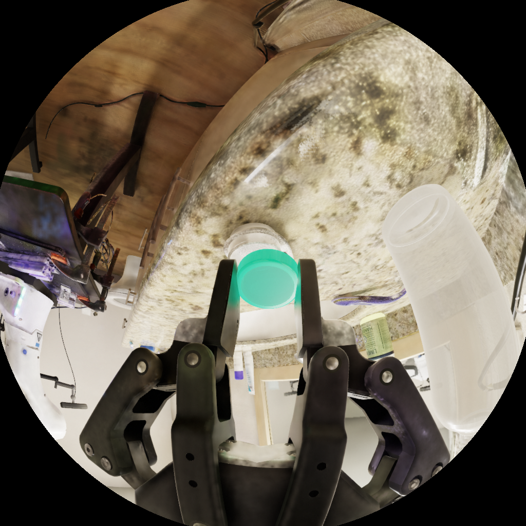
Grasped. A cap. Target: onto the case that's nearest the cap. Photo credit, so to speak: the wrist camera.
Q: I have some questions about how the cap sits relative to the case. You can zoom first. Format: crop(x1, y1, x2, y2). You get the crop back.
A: crop(190, 220, 310, 340)
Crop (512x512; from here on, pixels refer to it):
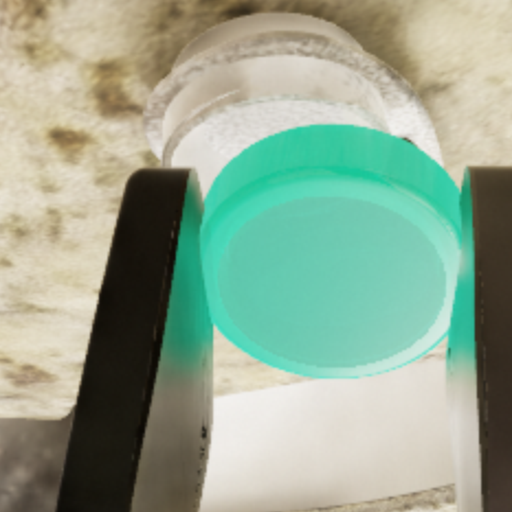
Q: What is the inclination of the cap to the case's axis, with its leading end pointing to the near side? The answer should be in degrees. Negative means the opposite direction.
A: -26
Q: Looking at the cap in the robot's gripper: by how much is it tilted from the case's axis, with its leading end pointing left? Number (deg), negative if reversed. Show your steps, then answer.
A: Leading end at (334, 240)
10 mm back along its center line: (330, 298)
If it were straight, that would be at (345, 320)
The difference has a component of 12.6 px left
At about 9.36 px/mm, that's 12.6 / 9.36 = 1.3 mm
Its rear end leans asin(1.3 / 10) = 7° that way, so its leading end points right
Answer: -7
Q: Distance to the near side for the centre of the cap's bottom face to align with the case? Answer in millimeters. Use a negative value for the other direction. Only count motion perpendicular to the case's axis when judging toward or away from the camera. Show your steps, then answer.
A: Leading end at (334, 240), case at (278, 165)
Gap along the axis ≈ 10.2 mm
Pushed straight on, it lands at (324, 165)
Its miss has a component of 4.9 px to the far side
Scale that way ≈ 4.41 px/mm
Offset = 4.9 / 4.41 = 1.1 mm
Answer: +1.1
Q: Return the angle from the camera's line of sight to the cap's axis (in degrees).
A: 38
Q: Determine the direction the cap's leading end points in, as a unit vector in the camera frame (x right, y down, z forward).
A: [0.06, -0.56, 0.83]
